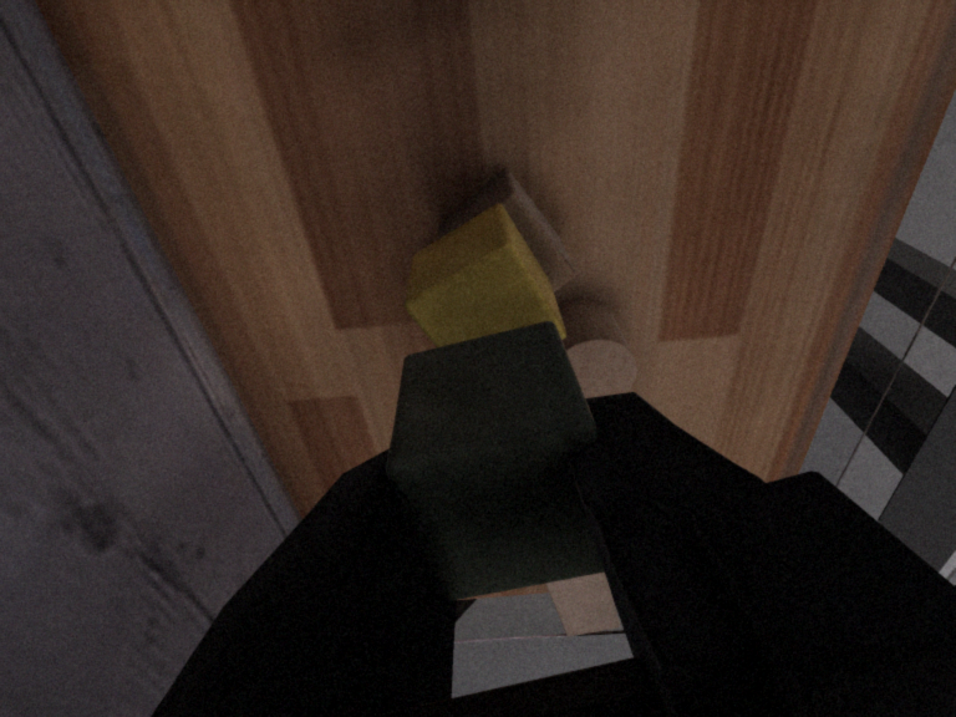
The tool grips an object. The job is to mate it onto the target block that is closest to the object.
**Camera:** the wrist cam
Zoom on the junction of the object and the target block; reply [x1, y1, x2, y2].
[270, 180, 700, 610]
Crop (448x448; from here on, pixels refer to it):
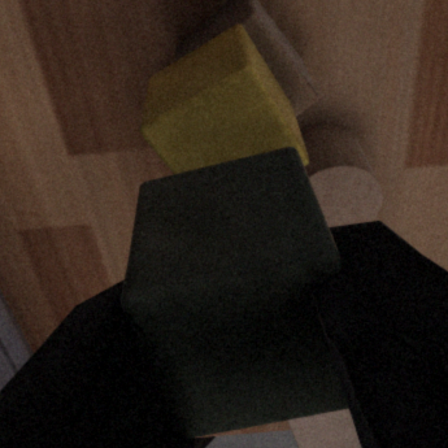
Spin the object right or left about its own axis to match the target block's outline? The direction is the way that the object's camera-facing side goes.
left
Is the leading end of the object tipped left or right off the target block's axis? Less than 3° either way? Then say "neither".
neither
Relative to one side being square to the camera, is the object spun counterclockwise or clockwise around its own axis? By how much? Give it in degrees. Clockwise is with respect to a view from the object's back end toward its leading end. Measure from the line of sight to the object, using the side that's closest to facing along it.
counterclockwise, 7.0°
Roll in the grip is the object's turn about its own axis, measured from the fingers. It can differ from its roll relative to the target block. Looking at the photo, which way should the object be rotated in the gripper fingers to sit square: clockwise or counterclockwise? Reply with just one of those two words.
counterclockwise
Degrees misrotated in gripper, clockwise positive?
+5.7°
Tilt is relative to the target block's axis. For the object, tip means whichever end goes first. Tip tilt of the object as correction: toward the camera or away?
As correction, the tip should be tilted 4.9° toward the camera.
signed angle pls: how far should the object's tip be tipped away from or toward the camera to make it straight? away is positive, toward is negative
-4.9°
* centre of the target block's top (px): (226, 148)
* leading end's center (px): (234, 231)
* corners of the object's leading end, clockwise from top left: (136, 179), (297, 143), (320, 277), (181, 305)
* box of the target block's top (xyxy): [136, 63, 312, 218]
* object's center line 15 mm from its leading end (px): (240, 290)
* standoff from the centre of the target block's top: 28.0 mm
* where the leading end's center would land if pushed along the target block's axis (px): (226, 149)
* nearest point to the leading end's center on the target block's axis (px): (234, 231)
